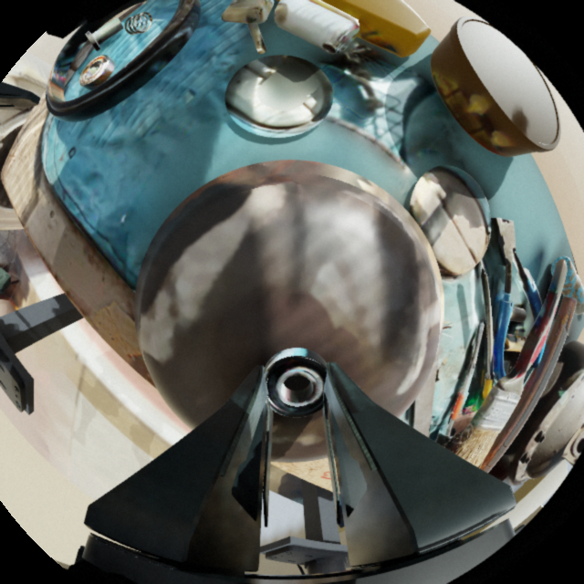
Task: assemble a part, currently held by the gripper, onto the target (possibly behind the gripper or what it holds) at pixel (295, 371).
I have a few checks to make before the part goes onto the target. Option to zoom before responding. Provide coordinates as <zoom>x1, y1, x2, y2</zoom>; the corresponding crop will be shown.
<zoom>80, 160, 440, 520</zoom>
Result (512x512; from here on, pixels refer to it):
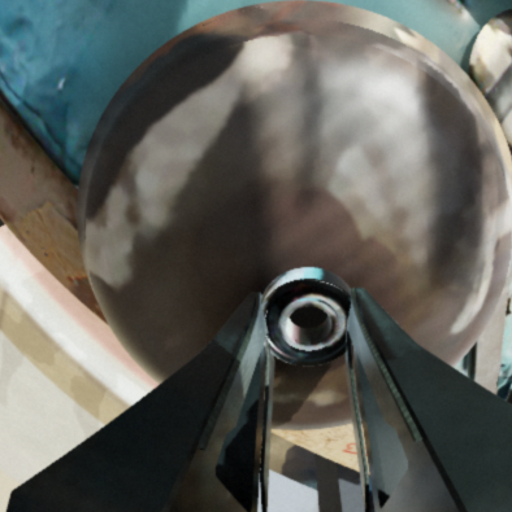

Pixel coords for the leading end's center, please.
[307, 310]

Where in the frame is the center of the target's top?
[306, 300]

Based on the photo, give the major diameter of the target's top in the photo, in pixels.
248

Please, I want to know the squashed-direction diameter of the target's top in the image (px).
215

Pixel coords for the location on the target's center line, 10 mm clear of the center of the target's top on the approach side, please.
[308, 319]

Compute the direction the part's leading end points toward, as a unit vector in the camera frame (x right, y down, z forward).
[-0.01, -0.14, 0.99]

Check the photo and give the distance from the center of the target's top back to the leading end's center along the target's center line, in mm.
4

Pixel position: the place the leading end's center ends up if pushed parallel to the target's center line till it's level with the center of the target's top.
[307, 304]

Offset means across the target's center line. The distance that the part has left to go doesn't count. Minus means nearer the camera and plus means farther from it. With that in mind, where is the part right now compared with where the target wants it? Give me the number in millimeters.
+1 mm

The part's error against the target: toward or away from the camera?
Away

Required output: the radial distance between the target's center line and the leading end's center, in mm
1
